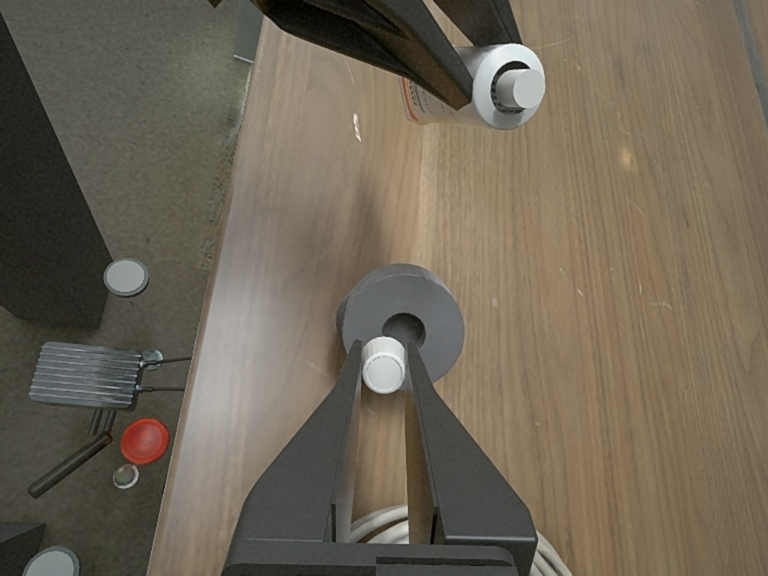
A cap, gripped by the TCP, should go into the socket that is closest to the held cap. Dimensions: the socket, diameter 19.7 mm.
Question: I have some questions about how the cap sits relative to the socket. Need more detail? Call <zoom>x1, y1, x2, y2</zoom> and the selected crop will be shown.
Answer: <zoom>320, 280, 450, 410</zoom>
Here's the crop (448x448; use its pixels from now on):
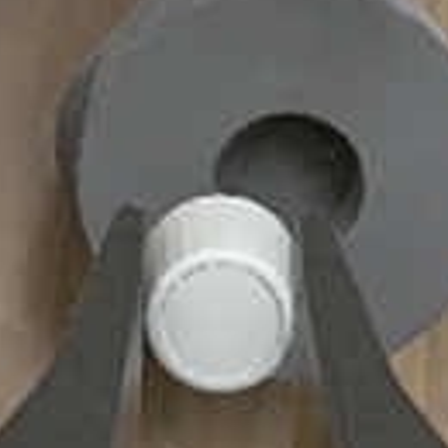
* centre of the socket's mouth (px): [288, 187]
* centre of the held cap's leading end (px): [219, 271]
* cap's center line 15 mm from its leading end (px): [220, 316]
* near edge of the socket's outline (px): [280, 112]
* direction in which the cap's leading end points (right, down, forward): [-0.01, -0.14, 0.99]
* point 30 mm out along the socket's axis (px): [303, 275]
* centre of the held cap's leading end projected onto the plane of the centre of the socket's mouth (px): [215, 169]
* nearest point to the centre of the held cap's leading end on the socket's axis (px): [306, 292]
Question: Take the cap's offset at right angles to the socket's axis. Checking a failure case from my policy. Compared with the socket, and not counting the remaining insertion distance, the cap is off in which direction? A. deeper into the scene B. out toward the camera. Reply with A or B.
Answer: B
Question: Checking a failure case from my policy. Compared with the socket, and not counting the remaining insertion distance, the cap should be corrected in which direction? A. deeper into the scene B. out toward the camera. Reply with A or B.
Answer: A
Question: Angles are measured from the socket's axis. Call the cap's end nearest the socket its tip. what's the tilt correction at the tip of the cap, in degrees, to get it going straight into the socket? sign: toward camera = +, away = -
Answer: +5°
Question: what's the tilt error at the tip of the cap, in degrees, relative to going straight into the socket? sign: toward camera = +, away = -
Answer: -5°
